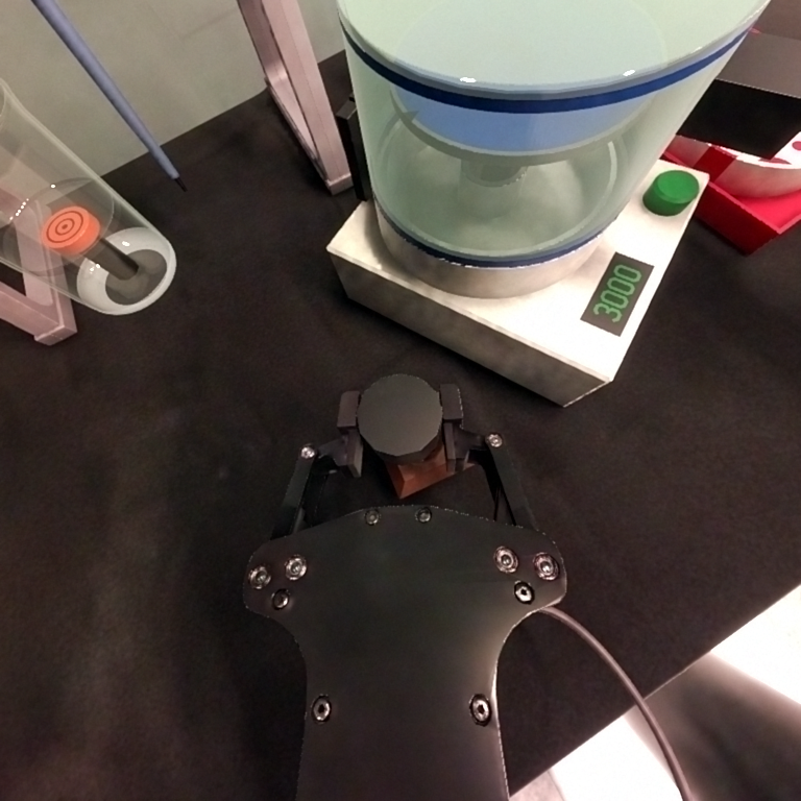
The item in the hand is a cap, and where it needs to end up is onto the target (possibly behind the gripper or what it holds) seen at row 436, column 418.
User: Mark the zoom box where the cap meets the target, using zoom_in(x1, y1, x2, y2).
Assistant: zoom_in(340, 360, 490, 510)
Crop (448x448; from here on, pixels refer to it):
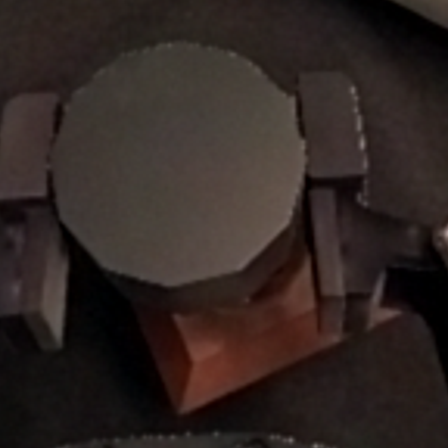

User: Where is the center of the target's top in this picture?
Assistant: (234, 228)

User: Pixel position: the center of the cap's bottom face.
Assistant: (189, 204)

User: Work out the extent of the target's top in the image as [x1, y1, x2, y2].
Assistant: [159, 155, 309, 305]

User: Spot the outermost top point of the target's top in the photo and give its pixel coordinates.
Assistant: (232, 154)

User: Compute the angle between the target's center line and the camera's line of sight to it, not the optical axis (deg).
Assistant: 9 deg

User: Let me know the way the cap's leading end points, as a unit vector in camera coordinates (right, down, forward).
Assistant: [0.09, 0.37, 0.92]

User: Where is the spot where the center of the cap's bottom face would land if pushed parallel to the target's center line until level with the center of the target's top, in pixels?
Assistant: (192, 211)

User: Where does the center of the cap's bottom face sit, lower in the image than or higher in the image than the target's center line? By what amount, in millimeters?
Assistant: higher, 3 mm

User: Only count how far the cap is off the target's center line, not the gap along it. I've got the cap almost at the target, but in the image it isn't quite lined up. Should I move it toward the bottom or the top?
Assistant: bottom

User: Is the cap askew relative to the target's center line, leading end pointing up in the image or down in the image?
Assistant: down
